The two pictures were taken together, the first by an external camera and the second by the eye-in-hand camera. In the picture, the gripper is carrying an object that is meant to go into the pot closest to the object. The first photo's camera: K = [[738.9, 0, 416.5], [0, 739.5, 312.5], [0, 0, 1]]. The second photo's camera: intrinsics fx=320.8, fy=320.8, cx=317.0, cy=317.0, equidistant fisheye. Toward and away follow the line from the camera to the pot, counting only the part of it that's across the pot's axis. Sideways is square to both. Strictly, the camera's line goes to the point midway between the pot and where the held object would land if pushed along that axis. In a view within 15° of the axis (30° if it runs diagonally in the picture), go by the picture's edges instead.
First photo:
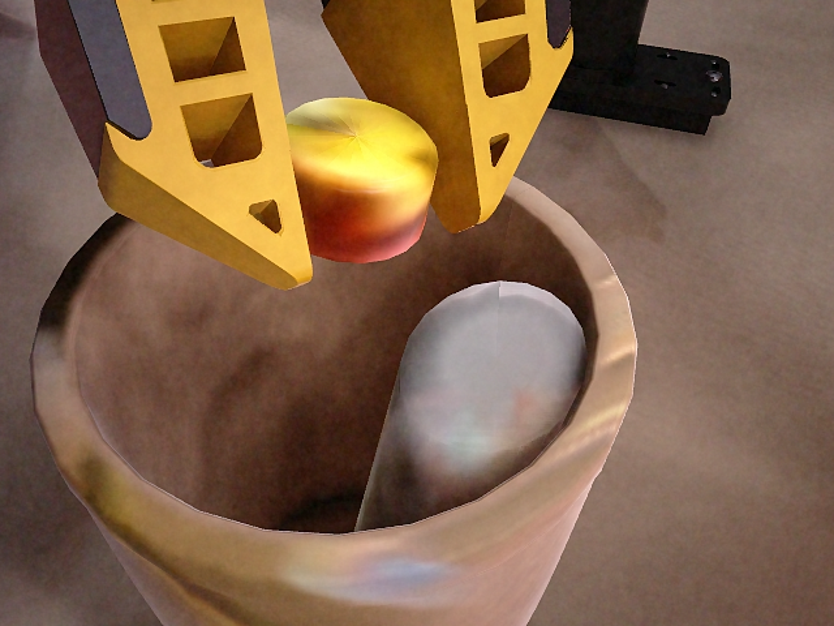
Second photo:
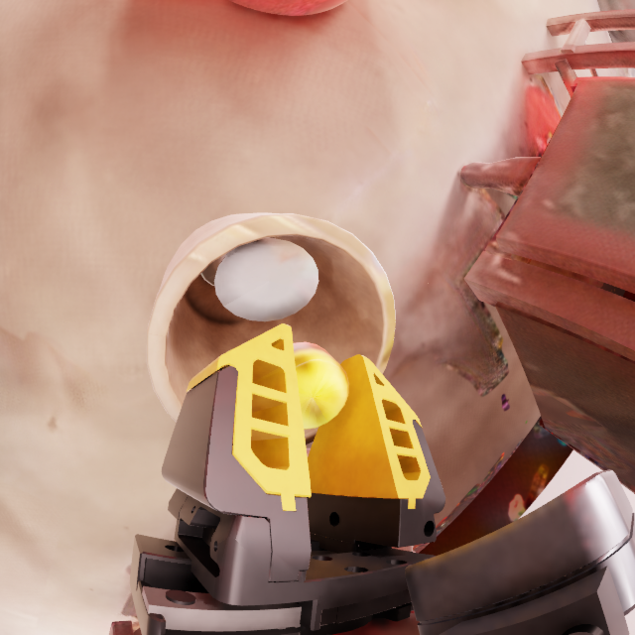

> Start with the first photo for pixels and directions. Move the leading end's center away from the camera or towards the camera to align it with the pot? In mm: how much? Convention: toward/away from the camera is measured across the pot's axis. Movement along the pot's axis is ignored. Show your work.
The first photo: leading end at (347, 210), pot at (341, 297)
The second photo: leading end at (299, 377), pot at (285, 354)
Let g be the gap along the axis, d the offset away from the first photo's camera, and s the offset to the right in the first photo
s ≈ 2.1 mm
In the first photo it looks 17.0 mm out along the axis: 0.71 g + 0.71 d - 0.01 s = 17.0
In the second photo it looks -0.9 mm across the axis (right is positive): -1.0 d - 0.09 s = -0.9
Solving: g = 23.3 mm, d = 0.7 mm
Answer: Towards, 0.7 mm
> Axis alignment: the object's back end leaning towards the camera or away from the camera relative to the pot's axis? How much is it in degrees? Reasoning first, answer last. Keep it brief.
Leading end at (347, 210)
10 mm back along its center line: (352, 168)
If it were straight, that would be at (345, 168)
The difference has a component of 0.2 px away from the camera
At about 3.13 px/mm, that's 0.2 / 3.13 = 0.1 mm
Its back end leans asin(0.1 / 10) = 1° that way, so its leading end points towards the camera
Answer: Away, 1 degree
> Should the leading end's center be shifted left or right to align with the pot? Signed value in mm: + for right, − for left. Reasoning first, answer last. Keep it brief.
Leading end at (347, 210), pot at (341, 297)
Gap along the axis ≈ 23.3 mm
Pushed straight in, it lands at (351, 294)
Its miss has a component of 9.7 px right
Scale that way ≈ 4.57 px/mm
Offset = 9.7 / 4.57 = 2.1 mm
Answer: -2.1
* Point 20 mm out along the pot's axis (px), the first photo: (337, 226)
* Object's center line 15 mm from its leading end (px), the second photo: (310, 394)
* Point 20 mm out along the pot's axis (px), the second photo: (300, 375)
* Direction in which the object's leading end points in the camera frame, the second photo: [-0.32, -0.25, 0.91]
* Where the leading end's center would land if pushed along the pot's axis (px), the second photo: (282, 353)
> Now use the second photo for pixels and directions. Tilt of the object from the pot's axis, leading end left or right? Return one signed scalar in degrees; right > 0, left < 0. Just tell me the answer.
1
